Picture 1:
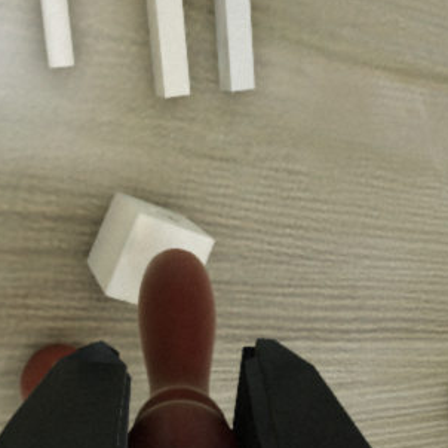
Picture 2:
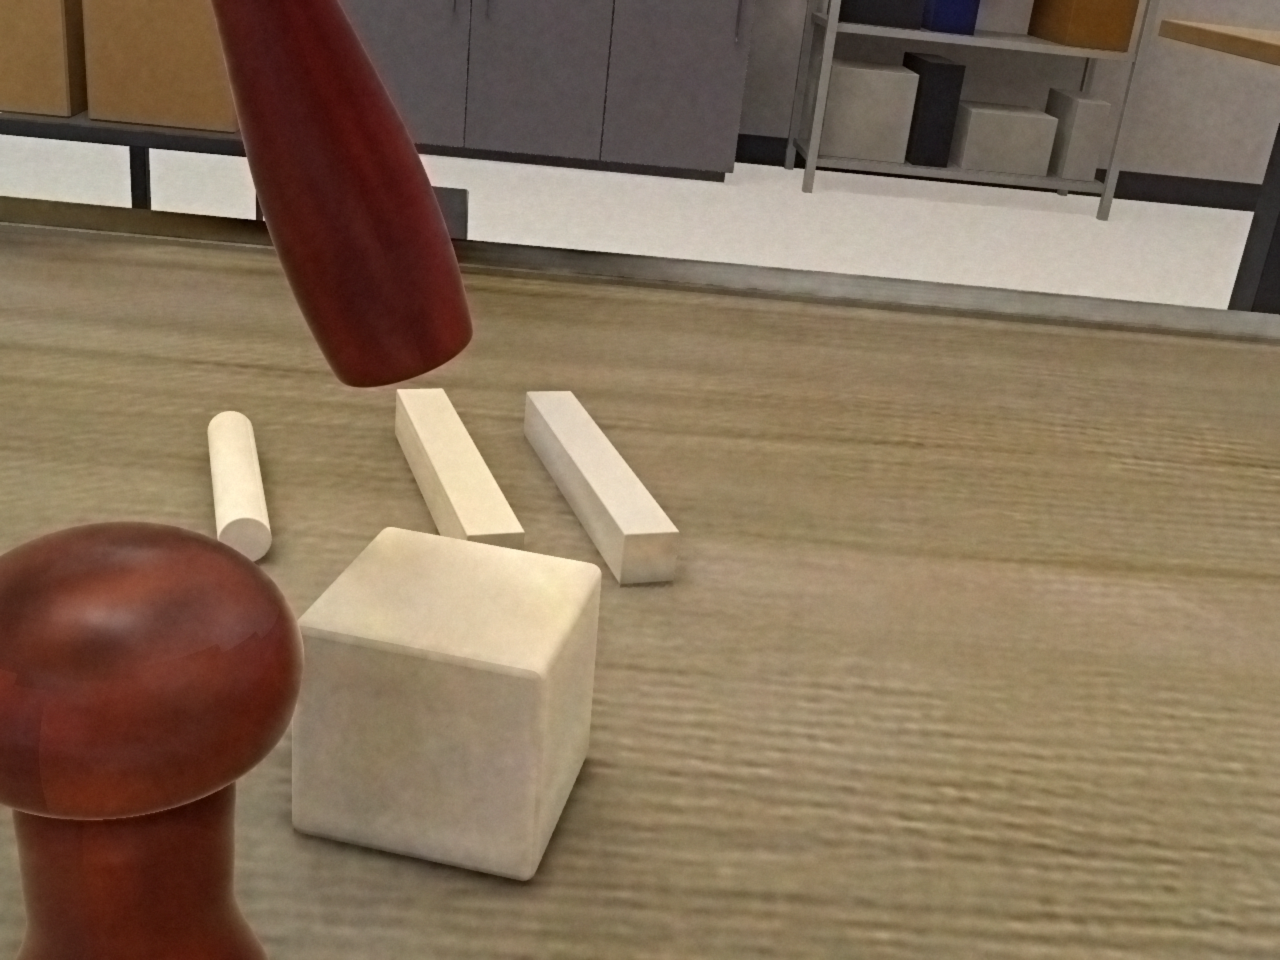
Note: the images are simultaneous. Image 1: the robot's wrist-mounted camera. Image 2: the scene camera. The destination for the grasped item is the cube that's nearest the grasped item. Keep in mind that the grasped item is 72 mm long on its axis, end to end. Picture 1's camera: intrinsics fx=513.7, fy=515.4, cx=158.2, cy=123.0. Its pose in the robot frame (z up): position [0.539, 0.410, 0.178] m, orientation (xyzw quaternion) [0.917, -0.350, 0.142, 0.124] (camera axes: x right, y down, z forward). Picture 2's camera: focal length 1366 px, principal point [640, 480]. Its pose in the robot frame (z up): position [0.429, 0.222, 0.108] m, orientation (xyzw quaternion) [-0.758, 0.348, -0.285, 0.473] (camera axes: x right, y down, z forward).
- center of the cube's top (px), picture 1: [163, 267]
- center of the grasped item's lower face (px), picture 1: [175, 276]
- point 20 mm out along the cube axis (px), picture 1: [187, 294]
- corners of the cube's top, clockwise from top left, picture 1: [140, 213], [217, 240], [184, 319], [105, 297]
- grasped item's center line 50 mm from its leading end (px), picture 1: [179, 402]
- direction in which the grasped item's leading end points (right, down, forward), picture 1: [0.02, -0.14, 0.99]
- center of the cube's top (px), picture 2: [457, 589]
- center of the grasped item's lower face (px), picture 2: [406, 356]
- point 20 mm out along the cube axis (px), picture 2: [465, 435]
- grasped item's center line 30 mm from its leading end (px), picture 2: [312, 106]
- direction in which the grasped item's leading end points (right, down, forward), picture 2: [0.26, 0.85, 0.46]
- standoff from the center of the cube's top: 26.2 mm
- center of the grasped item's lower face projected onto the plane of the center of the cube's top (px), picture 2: [399, 556]
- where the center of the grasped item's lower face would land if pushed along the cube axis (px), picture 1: [144, 243]
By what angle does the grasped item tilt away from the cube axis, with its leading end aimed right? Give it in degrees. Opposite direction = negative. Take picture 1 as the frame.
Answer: 21
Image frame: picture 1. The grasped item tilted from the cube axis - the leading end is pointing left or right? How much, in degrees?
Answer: right, 21°
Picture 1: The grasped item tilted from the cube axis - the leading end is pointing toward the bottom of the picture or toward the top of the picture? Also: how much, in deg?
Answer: up, 1°
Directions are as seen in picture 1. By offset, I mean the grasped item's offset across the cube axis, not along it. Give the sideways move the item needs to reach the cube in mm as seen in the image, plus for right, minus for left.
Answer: +6.3 mm
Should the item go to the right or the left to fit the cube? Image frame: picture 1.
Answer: It should go to the right.
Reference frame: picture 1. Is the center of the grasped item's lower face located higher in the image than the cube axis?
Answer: yes
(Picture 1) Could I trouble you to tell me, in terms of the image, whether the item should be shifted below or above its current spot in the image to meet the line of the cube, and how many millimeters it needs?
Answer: Below, 9.0 mm
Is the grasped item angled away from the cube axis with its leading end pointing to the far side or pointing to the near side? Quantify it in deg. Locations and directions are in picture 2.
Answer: far side, 3°
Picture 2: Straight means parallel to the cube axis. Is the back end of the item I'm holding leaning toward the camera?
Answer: Yes.
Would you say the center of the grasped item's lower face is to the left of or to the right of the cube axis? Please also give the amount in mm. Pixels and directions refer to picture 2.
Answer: left, 7.2 mm
